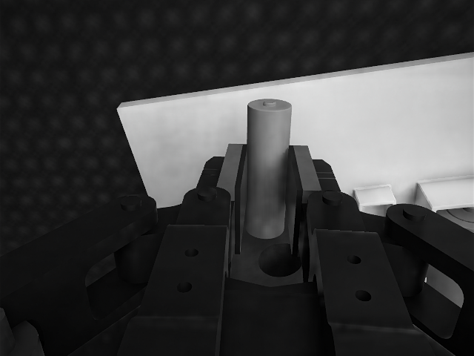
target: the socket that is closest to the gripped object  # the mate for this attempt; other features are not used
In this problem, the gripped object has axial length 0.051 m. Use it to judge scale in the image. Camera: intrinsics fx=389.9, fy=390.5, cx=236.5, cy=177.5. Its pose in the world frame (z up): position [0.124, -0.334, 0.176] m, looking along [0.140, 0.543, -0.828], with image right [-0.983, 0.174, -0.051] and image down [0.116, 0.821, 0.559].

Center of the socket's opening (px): [280, 259]
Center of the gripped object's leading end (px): [264, 229]
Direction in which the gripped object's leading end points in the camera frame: [0.00, 0.90, 0.44]
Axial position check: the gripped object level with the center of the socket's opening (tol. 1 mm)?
No
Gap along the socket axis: 10.1 mm
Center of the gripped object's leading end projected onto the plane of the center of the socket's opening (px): [268, 247]
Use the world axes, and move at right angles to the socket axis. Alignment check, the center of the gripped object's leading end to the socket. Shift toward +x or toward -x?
-x
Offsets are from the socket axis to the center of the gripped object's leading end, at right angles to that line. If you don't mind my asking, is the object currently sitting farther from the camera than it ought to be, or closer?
farther
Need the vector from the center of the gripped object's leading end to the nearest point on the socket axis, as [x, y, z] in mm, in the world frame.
[-4.8, 0.0, 7.0]
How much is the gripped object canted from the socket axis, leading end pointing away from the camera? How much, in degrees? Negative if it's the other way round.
-7
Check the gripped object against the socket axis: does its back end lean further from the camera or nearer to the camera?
Further
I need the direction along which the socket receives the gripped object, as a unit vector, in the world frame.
[0.00, 1.00, 0.00]
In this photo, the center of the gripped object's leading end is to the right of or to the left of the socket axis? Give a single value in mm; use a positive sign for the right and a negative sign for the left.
-4.2
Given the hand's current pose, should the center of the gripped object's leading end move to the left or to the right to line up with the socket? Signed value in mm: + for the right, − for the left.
4.2
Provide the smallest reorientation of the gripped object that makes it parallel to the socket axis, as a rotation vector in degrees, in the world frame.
[-8, 0, 10]
